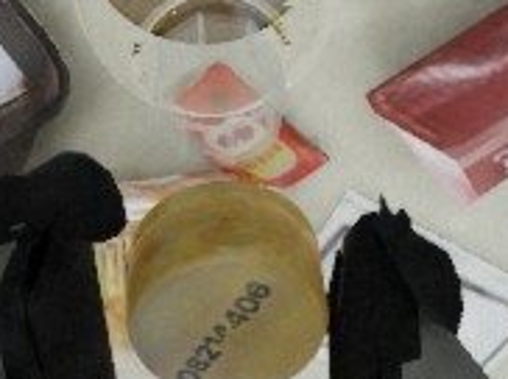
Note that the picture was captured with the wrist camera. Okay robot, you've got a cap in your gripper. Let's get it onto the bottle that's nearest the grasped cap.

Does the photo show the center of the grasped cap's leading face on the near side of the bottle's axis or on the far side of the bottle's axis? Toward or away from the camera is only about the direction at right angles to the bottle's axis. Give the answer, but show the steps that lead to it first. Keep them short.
Leading end at (224, 256), bottle at (218, 109)
Gap along the axis ≈ 23.7 mm
Pushed straight on, it lands at (219, 165)
Its miss has a component of 55.8 px to the far side
Scale that way ≈ 4.78 px/mm
Offset = 55.8 / 4.78 = 11.7 mm
Answer: far side
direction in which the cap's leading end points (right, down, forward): [0.02, -0.56, 0.83]
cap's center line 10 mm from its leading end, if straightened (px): (226, 303)
